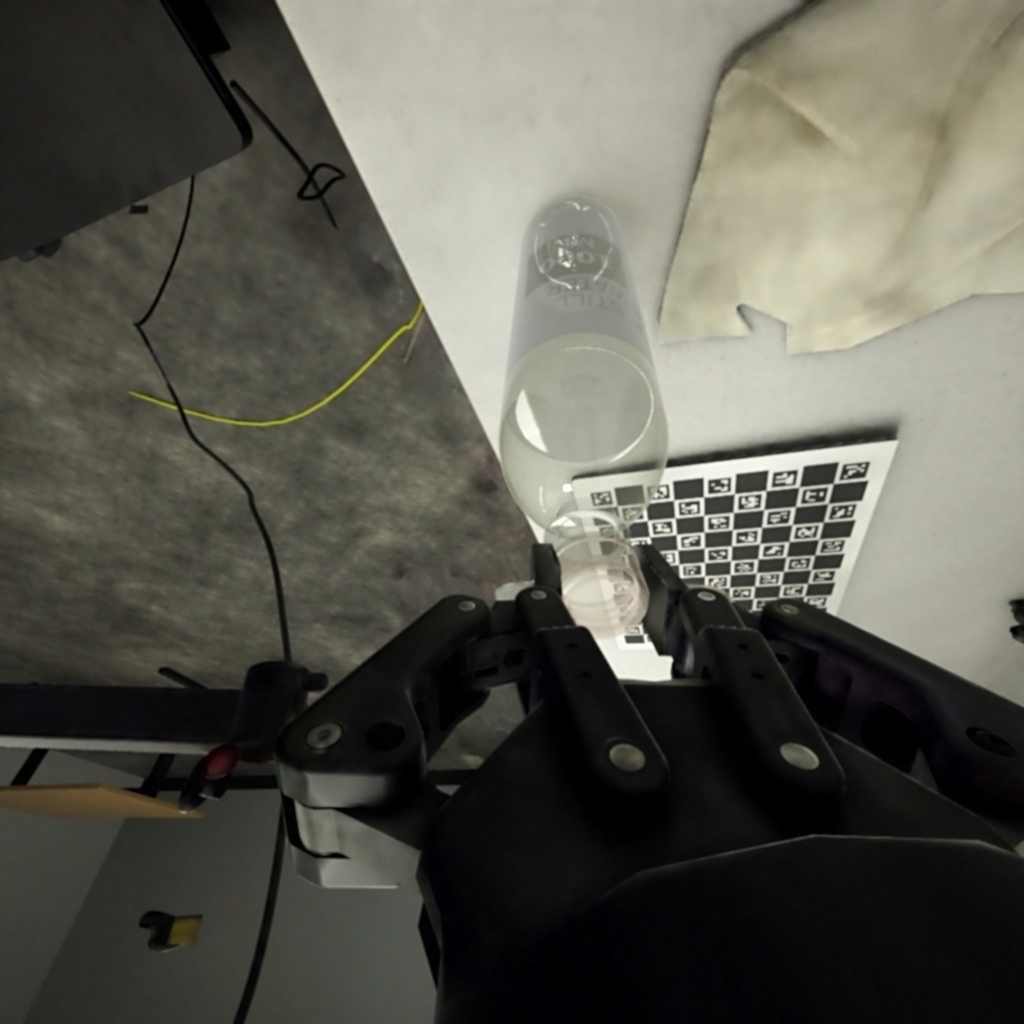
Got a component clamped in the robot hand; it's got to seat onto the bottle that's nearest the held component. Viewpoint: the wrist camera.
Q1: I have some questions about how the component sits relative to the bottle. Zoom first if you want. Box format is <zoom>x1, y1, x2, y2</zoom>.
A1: <zoom>510, 480, 700, 670</zoom>
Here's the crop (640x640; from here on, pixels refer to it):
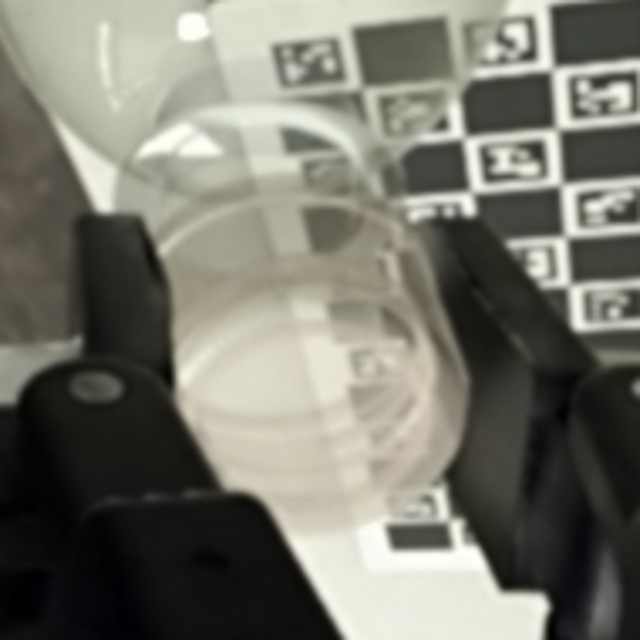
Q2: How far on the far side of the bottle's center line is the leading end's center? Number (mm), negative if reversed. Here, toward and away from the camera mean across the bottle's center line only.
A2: -0.6
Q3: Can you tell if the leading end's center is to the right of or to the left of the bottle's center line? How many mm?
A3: 1.5 mm right
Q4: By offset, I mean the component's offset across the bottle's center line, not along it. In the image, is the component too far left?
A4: No
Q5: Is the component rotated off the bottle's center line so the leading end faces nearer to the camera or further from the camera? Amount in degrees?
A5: 16 degrees further
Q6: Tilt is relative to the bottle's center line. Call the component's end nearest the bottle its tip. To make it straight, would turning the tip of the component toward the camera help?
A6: Yes
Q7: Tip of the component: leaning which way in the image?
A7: Left
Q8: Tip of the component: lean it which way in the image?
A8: Right
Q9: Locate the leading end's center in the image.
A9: (277, 298)
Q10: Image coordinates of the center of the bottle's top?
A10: (258, 217)
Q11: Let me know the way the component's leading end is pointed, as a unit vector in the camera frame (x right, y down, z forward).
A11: [-0.01, -0.52, 0.85]
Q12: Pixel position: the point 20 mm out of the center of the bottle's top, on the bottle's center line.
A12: (266, 376)
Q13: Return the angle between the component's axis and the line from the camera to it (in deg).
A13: 39
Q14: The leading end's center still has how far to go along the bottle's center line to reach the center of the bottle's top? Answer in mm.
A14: 11.1 mm
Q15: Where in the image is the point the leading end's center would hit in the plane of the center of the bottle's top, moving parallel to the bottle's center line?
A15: (272, 212)
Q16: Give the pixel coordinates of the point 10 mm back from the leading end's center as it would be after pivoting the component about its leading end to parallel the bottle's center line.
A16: (282, 382)
